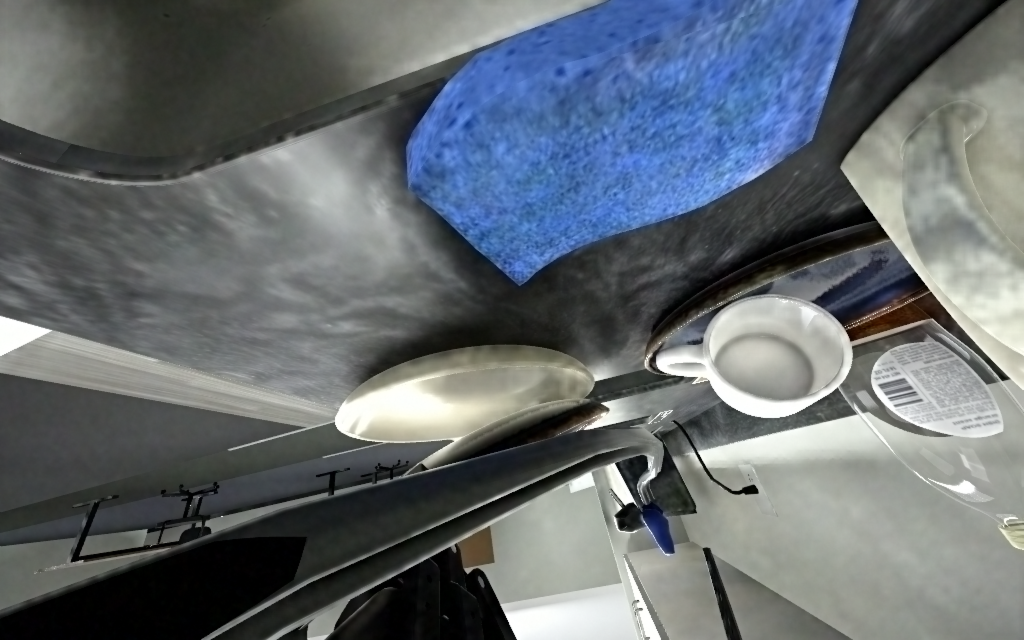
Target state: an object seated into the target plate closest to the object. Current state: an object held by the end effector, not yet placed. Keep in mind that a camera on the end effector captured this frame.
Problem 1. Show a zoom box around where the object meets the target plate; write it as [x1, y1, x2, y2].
[180, 110, 710, 640]
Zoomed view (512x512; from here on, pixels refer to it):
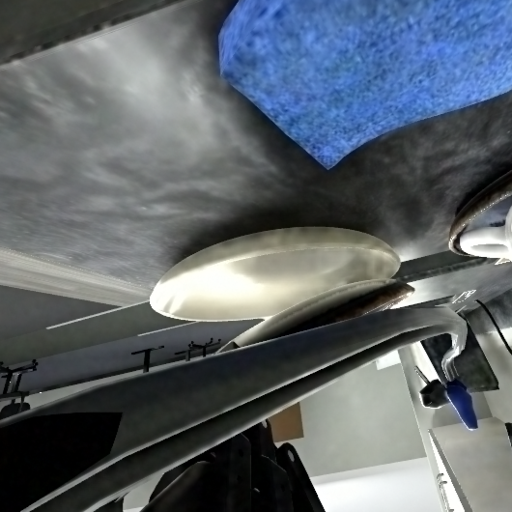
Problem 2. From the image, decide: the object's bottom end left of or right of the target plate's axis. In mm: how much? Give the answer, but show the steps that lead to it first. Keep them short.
Leading end at [290, 325], target plate at [284, 293]
Gap along the axis ≈ 30.2 mm
Pushed straight in, it lands at [286, 292]
Its miss has a component of 1.4 px right
Scale that way ≈ 1.06 px/mm
Offset = 1.4 / 1.06 = 1.3 mm
Final answer: 1.3 mm right
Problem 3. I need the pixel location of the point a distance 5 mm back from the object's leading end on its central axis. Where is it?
[292, 331]
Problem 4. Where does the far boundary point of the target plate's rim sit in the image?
[287, 313]
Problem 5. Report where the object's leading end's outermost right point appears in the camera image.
[365, 287]
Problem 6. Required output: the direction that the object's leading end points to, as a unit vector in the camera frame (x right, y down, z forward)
[-0.45, -0.78, 0.43]
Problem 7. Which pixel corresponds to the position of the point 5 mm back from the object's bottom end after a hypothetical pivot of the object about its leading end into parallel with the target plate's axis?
[291, 331]
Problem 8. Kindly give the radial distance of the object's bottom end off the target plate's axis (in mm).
1.8
